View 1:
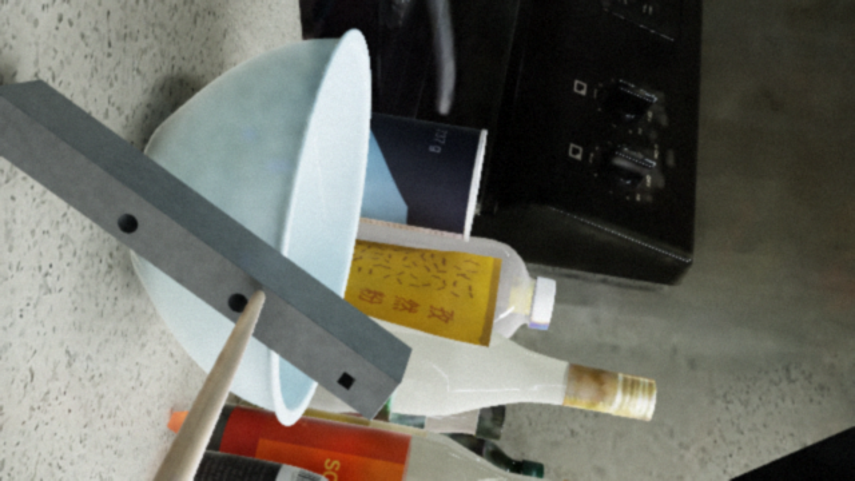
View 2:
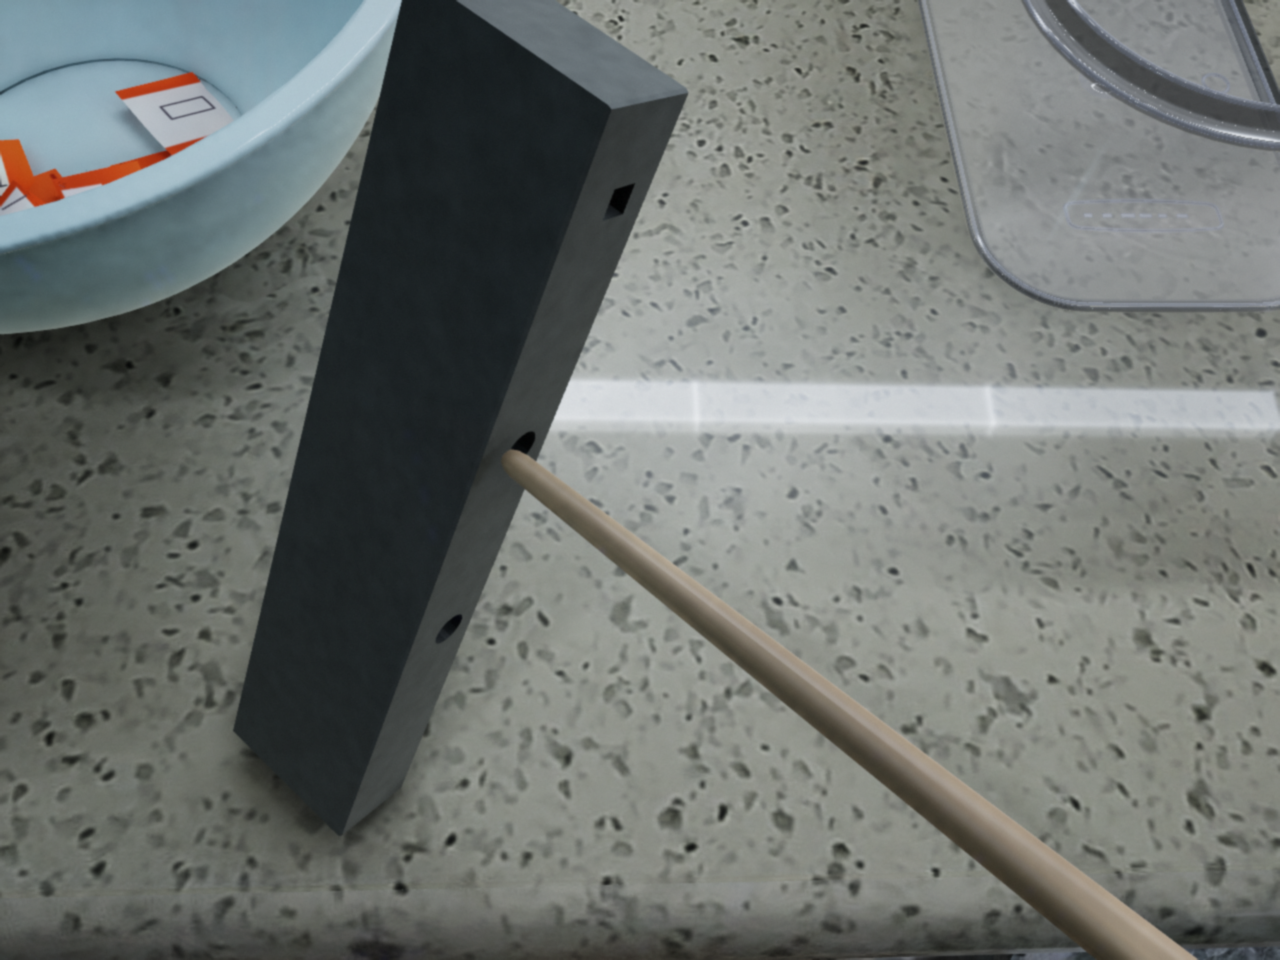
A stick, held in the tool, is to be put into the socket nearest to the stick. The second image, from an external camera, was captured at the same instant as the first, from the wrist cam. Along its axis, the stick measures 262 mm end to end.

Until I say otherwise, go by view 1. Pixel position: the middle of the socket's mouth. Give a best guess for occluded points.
[238, 302]
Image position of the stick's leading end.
[259, 294]
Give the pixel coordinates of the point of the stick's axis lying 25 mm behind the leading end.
[247, 321]
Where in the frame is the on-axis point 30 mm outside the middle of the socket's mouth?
[205, 337]
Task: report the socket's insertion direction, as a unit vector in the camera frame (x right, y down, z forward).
[0.10, -0.24, 0.96]
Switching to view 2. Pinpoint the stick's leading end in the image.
[505, 455]
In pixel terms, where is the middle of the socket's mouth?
[520, 448]
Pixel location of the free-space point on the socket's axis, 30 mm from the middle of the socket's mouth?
[685, 583]
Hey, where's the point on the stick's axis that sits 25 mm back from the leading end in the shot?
[645, 565]
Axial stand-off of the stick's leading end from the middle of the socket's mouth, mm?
2.0 mm
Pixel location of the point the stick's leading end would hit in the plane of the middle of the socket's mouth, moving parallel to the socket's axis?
[494, 446]
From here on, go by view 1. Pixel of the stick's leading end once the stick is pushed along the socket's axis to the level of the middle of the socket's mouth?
[261, 292]
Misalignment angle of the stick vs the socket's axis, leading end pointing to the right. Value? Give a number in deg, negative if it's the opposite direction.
-8
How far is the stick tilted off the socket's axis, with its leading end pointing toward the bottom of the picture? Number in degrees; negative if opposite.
0
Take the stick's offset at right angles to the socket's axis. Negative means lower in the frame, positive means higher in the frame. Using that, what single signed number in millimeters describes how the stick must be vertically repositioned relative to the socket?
-3.5 mm
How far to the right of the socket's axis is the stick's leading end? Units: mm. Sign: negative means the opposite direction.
7.3
